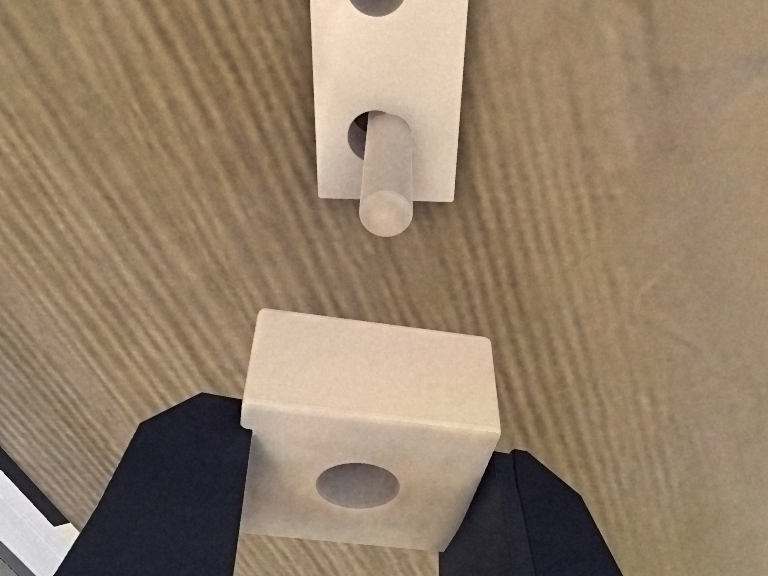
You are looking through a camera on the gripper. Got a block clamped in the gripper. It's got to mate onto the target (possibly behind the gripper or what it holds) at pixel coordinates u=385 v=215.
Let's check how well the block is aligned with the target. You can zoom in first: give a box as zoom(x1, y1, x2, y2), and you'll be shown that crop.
zoom(190, 130, 590, 530)
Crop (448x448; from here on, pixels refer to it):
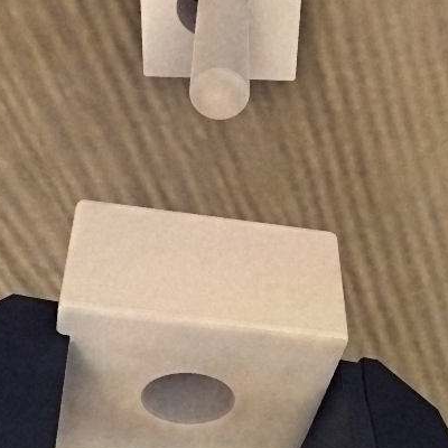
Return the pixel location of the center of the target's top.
(219, 96)
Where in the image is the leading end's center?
(191, 292)
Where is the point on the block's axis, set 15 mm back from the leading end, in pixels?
(186, 399)
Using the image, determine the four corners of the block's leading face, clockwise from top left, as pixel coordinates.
(74, 195), (341, 228), (285, 371), (62, 347)
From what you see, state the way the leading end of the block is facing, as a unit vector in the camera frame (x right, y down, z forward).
[0.01, -0.70, 0.72]
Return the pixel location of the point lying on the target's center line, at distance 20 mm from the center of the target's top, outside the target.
(216, 169)
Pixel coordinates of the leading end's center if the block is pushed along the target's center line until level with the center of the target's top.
(201, 138)
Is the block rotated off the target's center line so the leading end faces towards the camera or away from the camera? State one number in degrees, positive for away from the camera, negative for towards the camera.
-10
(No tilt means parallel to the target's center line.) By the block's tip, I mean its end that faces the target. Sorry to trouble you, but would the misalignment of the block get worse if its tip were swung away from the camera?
No
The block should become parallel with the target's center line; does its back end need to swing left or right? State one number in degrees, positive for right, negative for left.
-1
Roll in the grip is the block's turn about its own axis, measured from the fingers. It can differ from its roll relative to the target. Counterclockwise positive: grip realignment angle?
-6°
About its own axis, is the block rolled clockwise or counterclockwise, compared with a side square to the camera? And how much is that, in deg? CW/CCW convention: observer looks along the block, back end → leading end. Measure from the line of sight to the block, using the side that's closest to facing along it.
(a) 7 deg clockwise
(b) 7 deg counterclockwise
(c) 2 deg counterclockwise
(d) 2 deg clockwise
a
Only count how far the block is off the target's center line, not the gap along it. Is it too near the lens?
No
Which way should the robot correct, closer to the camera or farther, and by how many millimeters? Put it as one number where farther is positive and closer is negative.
-7.8 mm
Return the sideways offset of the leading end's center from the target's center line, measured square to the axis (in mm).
8.2 mm
